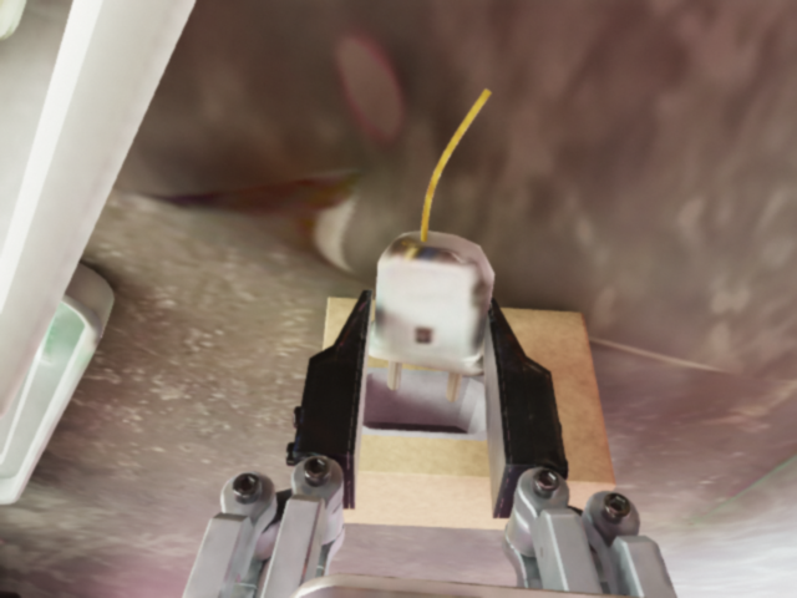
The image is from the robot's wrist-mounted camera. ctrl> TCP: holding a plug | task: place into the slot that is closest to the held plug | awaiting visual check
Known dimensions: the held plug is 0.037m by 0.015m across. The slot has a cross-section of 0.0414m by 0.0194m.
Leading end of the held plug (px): (422, 394)
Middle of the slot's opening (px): (421, 402)
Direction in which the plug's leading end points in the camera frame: [-0.06, 0.81, 0.58]
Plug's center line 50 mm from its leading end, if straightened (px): (444, 286)
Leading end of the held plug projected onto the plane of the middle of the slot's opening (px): (420, 401)
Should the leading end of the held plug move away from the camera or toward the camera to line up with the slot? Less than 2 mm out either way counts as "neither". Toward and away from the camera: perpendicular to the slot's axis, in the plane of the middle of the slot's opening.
neither
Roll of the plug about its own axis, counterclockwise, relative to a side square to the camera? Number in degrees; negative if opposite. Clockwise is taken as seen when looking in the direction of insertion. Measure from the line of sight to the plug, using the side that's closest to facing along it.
-7
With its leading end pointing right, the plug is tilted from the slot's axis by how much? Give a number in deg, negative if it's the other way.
+4
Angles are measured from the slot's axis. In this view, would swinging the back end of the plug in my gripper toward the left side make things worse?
Yes
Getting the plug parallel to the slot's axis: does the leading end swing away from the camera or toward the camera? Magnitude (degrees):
Away, 15 degrees
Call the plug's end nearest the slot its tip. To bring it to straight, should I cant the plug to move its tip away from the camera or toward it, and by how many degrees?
Tip away from the camera, 15°
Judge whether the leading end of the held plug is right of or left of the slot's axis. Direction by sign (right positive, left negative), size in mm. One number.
-0.3
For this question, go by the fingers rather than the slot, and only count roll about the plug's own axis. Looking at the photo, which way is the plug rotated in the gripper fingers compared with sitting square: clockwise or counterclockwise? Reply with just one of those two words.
clockwise
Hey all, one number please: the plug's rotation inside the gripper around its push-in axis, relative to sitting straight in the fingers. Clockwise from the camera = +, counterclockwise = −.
11°
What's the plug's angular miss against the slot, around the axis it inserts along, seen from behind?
13 degrees clockwise
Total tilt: 16 degrees
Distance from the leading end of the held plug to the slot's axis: 0.4 mm
